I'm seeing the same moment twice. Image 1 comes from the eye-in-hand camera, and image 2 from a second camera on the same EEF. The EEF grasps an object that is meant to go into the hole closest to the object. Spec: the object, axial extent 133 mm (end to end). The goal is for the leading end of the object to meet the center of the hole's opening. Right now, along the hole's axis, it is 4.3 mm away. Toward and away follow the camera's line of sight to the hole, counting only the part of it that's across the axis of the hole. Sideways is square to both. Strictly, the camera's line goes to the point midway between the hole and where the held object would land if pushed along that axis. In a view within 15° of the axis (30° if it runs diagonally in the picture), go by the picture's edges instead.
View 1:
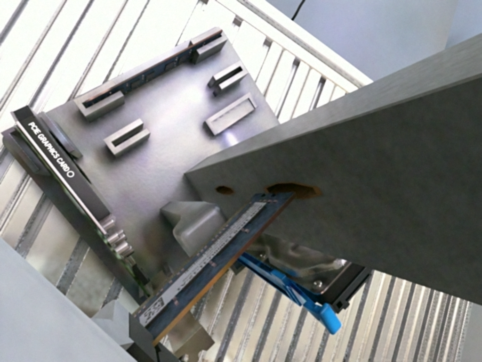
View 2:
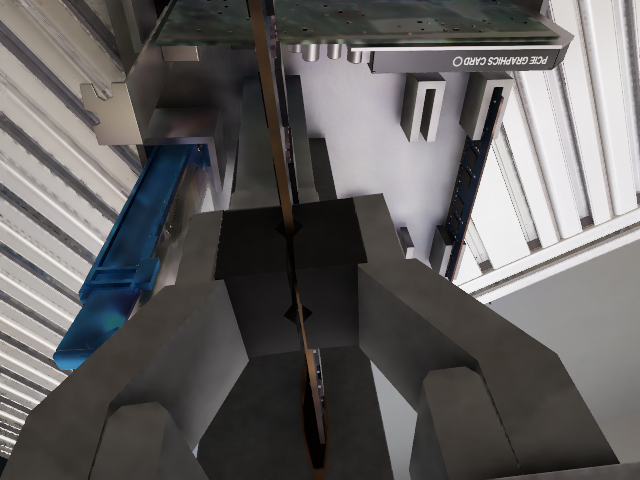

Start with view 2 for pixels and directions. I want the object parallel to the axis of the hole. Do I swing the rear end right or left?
right
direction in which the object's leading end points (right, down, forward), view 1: [0.69, -0.64, 0.34]
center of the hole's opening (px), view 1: (287, 190)
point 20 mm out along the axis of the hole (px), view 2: (314, 368)
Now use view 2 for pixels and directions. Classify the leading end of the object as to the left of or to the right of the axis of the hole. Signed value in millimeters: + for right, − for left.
1
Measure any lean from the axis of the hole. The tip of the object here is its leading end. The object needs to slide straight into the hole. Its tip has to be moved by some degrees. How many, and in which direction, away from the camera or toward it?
3 degrees, toward the camera.
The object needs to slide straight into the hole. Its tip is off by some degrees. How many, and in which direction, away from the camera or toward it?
3 degrees, away from the camera.
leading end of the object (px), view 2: (318, 391)
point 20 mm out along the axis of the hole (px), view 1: (248, 223)
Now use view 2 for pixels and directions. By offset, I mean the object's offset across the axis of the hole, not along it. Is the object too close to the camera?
No.
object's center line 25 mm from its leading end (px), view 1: (227, 240)
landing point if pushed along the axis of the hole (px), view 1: (281, 187)
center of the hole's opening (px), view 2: (314, 409)
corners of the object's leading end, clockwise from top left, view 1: (255, 193), (295, 192), (297, 195), (257, 195)
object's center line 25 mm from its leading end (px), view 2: (311, 340)
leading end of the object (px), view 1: (273, 194)
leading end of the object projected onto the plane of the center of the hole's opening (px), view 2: (318, 399)
